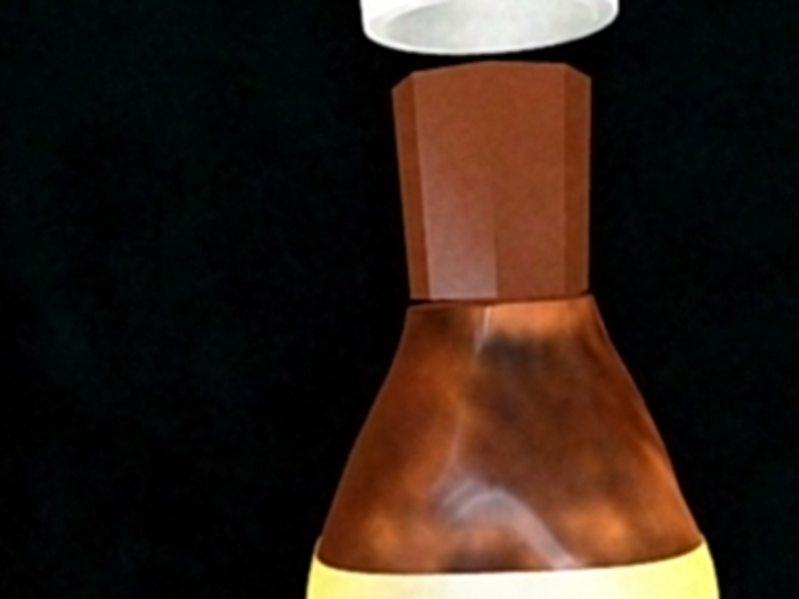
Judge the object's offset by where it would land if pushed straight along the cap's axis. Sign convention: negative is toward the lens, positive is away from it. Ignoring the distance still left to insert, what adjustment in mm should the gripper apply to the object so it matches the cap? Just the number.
2
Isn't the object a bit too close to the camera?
Yes
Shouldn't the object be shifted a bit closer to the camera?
No
